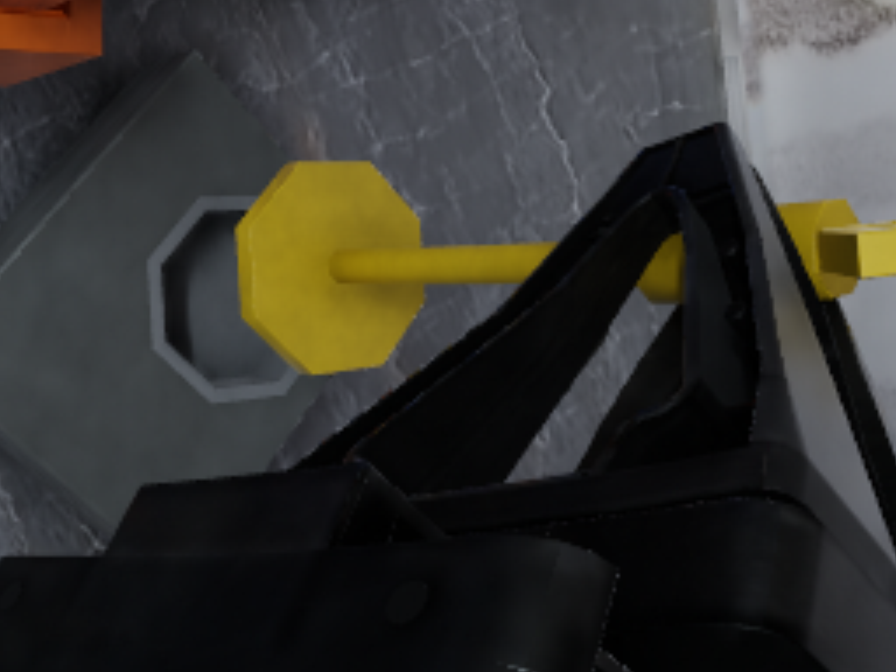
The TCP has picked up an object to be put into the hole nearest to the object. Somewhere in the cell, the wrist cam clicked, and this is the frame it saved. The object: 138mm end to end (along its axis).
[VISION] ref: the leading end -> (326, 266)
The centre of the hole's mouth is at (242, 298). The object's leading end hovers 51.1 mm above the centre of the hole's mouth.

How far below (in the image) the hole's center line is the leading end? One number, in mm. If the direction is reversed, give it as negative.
-7.1
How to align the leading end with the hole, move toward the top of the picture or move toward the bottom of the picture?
Down
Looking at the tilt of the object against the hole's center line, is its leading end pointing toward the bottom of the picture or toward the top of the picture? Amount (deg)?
0 degrees
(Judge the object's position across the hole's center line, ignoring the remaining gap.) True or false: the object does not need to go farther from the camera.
False
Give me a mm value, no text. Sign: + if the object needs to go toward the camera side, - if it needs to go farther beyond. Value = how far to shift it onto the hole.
-11.8
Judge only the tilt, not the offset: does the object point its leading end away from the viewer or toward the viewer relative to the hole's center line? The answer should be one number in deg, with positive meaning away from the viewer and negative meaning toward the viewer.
-1
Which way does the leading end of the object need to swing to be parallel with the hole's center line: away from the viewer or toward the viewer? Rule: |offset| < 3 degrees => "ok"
ok
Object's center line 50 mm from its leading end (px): (515, 263)
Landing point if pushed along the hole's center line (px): (196, 263)
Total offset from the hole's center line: 13.8 mm
